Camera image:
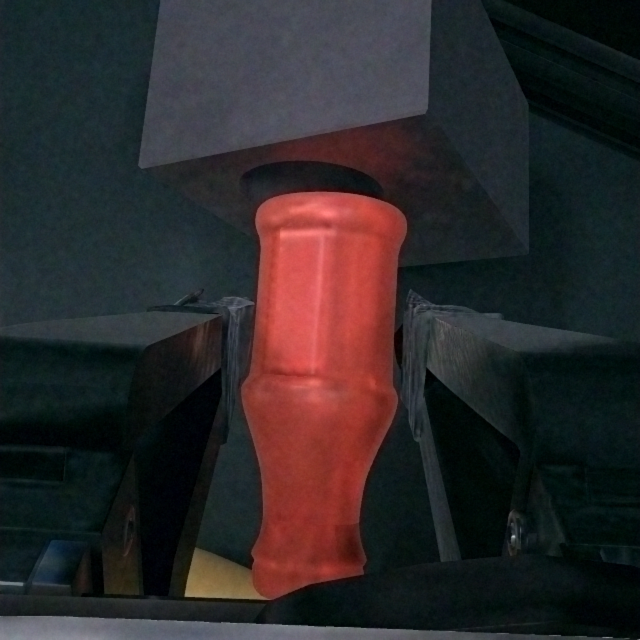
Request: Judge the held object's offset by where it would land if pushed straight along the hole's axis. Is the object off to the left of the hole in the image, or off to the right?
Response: It's off to the right.

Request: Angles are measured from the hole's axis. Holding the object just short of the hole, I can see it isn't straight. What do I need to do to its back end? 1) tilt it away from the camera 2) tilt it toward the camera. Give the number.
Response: 2

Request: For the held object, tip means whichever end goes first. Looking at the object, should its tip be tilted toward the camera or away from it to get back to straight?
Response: away

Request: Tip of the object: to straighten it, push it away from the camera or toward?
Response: Away

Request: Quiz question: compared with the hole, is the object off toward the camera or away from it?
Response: Toward it
